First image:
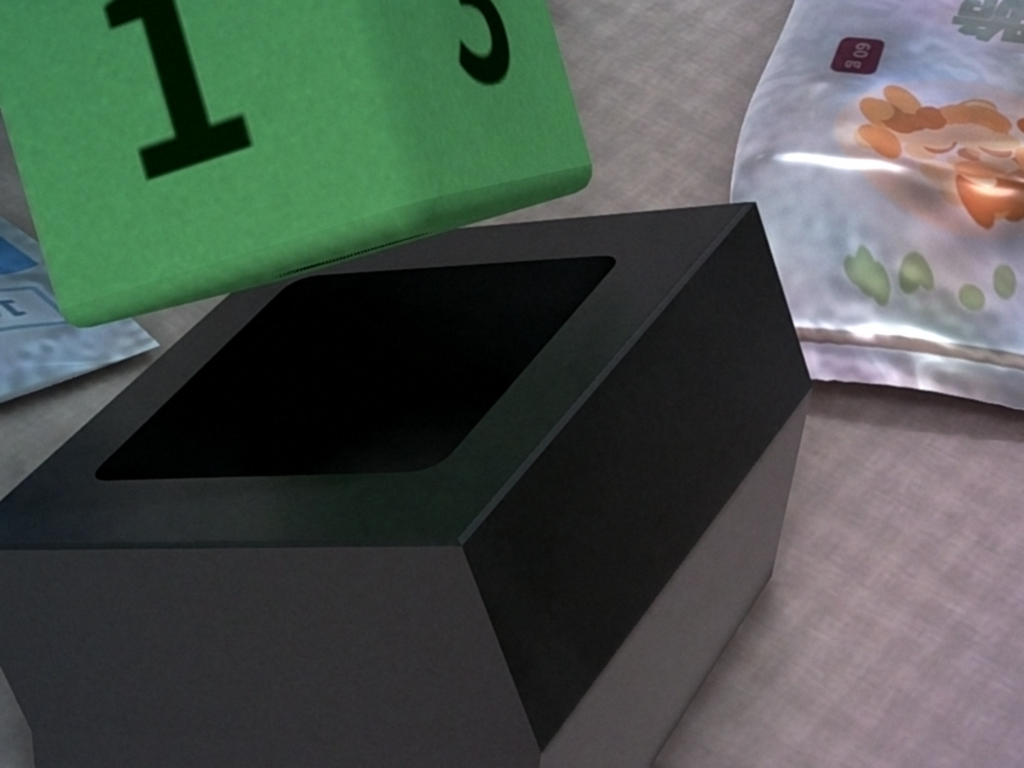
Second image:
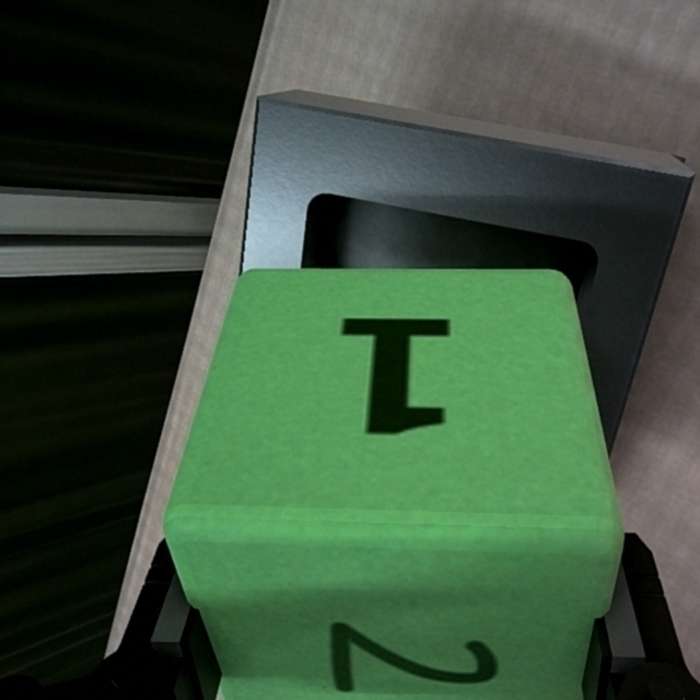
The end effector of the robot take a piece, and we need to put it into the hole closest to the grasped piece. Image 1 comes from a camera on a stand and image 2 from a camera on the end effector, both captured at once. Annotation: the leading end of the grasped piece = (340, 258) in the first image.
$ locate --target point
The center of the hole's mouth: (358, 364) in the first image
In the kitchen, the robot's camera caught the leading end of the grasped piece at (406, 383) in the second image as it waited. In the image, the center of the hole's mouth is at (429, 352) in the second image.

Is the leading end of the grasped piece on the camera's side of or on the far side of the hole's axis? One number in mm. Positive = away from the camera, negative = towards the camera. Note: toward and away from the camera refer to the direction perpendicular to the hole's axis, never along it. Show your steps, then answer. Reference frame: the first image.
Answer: The first image: leading end at (340, 258), hole at (358, 364)
The second image: leading end at (406, 383), hole at (429, 352)
Let g be the gap along the axis, d the offset away from the first image's camera, and s the offset to the right in the first image
s ≈ 3.6 mm
In the first image it looks 17.9 mm out along the axis: 0.93 g + 0.38 d = 17.9
In the second image it looks -3.2 mm across the axis (right is positive): 0.73 d - 0.69 s = -3.2
Solving: g = 19.6 mm, d = -1.0 mm
Answer: -1.0
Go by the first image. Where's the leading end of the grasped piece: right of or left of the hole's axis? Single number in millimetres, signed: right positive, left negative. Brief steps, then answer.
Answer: Leading end at (340, 258), hole at (358, 364)
Gap along the axis ≈ 19.7 mm
Pushed straight in, it lands at (378, 358)
Its miss has a component of 20.8 px right
Scale that way ≈ 5.77 px/mm
Offset = 20.8 / 5.77 = 3.6 mm
Answer: 3.6
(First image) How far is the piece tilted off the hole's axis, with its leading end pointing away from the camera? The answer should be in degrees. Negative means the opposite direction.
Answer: -21
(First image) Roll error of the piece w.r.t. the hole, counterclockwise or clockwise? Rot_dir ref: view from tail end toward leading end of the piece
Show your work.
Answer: Across its leading end, its midline runs from (171, 308) to (522, 204)
Matched to the hole, that would run from (189, 303) to (505, 208)
So it's rolled about 9° counterclockwise
Answer: Counterclockwise
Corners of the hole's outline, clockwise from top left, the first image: (75, 481), (296, 277), (634, 249), (434, 471)
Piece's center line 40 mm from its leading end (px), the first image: (275, 31)
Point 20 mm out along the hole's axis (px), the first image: (319, 262)
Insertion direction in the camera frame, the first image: [0.31, 0.86, 0.40]
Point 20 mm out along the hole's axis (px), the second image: (420, 380)
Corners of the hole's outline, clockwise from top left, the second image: (310, 189), (610, 246), (540, 503), (277, 441)
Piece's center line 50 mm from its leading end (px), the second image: (399, 556)
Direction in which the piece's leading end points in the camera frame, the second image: [0.08, -0.65, 0.75]
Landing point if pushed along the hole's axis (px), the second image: (416, 355)
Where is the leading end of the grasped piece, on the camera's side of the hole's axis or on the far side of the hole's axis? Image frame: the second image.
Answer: Far side
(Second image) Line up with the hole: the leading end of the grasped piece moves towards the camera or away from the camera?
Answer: Towards
